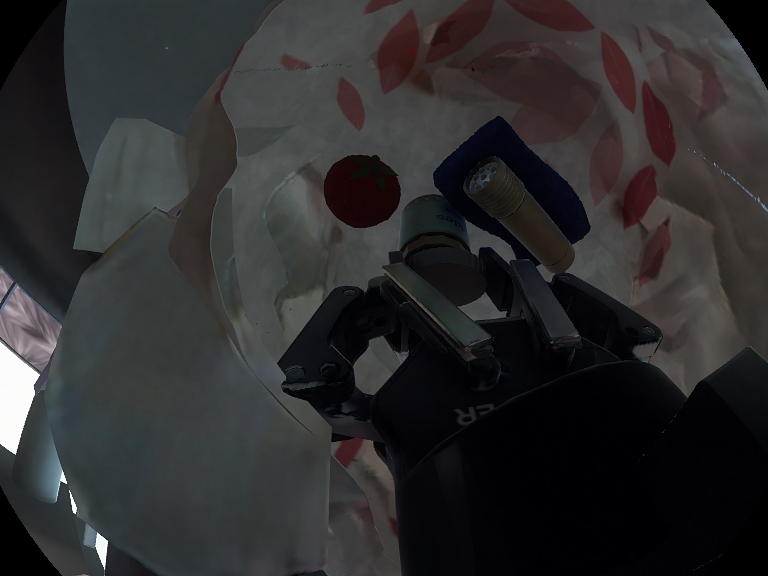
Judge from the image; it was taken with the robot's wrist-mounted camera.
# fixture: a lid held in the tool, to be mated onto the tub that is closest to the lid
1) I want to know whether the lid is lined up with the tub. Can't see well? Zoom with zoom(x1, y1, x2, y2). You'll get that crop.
zoom(380, 190, 520, 330)
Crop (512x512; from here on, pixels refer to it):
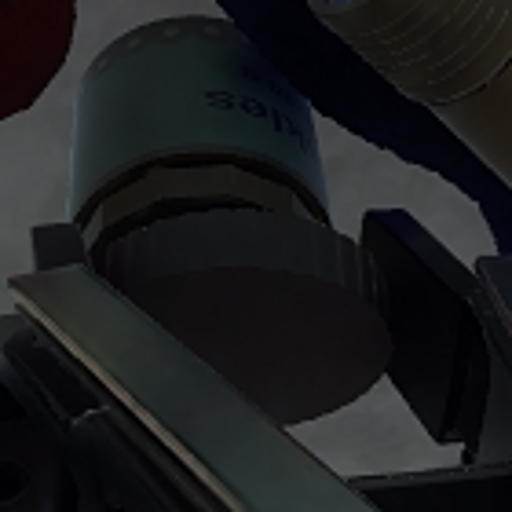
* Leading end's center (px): (231, 305)
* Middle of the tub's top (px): (202, 293)
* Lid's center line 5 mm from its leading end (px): (232, 333)
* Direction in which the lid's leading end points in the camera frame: [0.08, -0.86, 0.50]
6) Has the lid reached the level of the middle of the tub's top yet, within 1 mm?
No
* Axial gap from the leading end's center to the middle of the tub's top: 9.1 mm
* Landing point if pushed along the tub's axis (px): (228, 264)
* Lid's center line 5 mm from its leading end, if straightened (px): (233, 329)
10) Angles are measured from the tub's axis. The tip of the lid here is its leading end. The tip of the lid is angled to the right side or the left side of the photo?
It is angled to the right side.
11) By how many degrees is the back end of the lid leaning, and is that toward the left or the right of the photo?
2°, toward the left.
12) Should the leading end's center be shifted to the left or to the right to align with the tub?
Left
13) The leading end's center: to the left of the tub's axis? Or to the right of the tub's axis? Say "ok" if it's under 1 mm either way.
Right
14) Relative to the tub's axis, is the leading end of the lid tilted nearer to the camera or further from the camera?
Nearer
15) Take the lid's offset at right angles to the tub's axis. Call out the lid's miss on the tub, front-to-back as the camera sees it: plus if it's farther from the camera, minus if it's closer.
-6.2 mm
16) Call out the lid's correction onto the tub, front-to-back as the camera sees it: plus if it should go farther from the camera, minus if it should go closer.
+6.2 mm
